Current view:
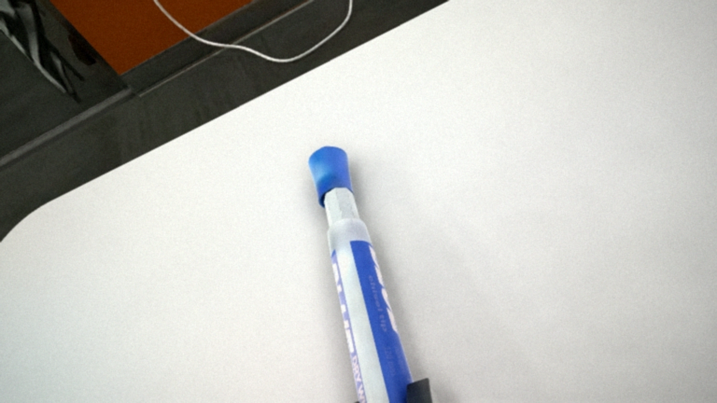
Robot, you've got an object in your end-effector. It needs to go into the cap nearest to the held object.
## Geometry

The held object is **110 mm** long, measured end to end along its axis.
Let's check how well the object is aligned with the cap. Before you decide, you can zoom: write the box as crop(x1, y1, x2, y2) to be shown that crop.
crop(270, 180, 390, 300)
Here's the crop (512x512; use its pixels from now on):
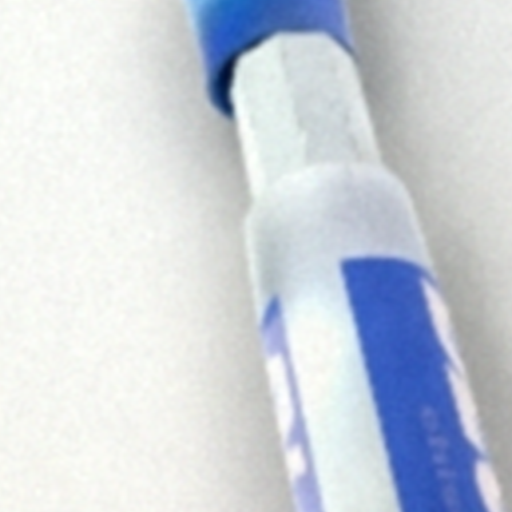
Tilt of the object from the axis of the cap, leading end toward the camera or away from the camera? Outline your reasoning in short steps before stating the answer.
If it were straight, the object would be seen about 52° from end-on
It's seen about 47° from end-on
Its tail end leans 52 - 47 = 5° toward the camera, so its leading end points away from the camera
Final answer: away
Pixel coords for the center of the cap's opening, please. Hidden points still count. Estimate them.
(283, 79)
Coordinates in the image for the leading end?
(292, 75)
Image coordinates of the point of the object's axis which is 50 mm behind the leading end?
(395, 497)
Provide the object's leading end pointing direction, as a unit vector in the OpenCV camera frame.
[-0.20, -0.72, 0.66]
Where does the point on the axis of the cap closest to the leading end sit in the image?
(285, 88)
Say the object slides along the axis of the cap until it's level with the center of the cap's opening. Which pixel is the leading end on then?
(290, 67)
